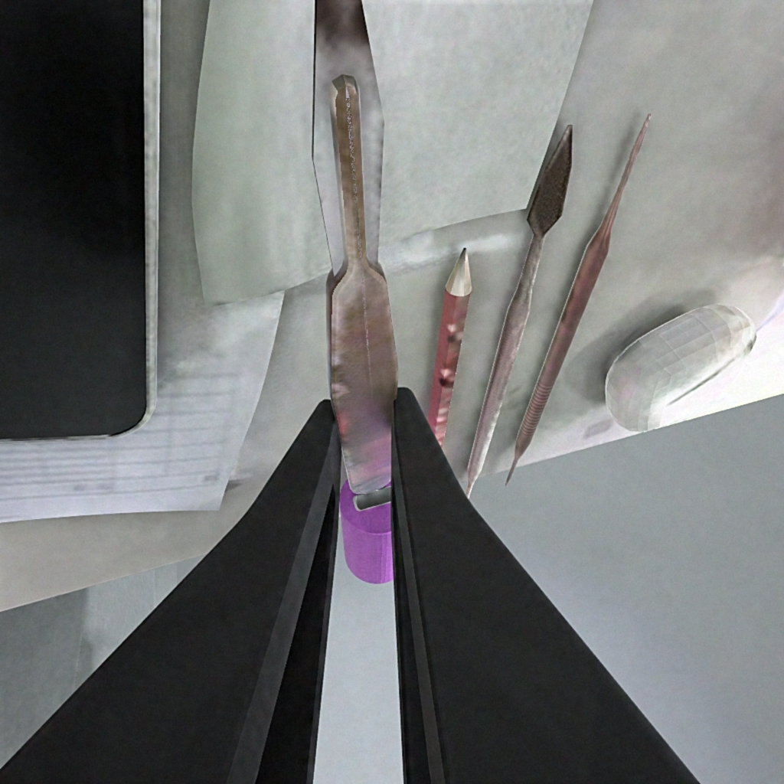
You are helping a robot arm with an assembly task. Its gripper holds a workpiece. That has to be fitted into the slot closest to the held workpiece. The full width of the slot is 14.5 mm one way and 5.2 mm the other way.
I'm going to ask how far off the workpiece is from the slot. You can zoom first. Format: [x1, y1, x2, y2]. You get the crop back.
[250, 330, 480, 560]
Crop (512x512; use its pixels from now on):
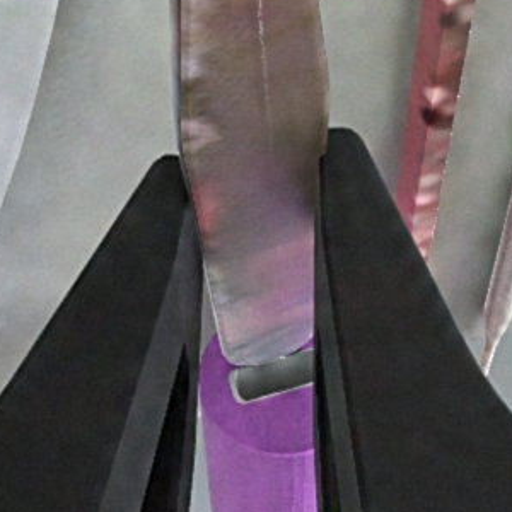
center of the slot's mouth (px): (284, 373)
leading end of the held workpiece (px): (269, 353)
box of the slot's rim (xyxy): [231, 345, 337, 403]
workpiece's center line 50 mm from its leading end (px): (261, 240)
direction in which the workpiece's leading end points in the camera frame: [-0.02, 0.38, 0.92]
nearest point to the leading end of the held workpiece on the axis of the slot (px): (285, 326)
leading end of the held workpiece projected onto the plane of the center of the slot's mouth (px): (269, 399)
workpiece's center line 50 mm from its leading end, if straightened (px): (268, 96)

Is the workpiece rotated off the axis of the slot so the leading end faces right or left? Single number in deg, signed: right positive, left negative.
0

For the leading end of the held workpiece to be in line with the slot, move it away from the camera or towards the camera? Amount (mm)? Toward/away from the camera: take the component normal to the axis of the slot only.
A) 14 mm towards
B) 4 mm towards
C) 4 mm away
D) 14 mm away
C

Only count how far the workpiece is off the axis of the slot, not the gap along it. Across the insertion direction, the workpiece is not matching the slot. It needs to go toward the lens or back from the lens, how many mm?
Back from the lens, 4 mm.

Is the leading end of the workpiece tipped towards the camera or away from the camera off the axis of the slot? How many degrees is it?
away, 18°

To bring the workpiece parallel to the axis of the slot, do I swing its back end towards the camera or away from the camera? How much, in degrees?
away, 18°

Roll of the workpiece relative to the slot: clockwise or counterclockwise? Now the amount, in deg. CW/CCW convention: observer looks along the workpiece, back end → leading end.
0°

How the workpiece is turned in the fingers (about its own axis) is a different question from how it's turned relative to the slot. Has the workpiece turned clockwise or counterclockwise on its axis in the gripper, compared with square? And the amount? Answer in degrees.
counterclockwise, 18°
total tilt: 18°
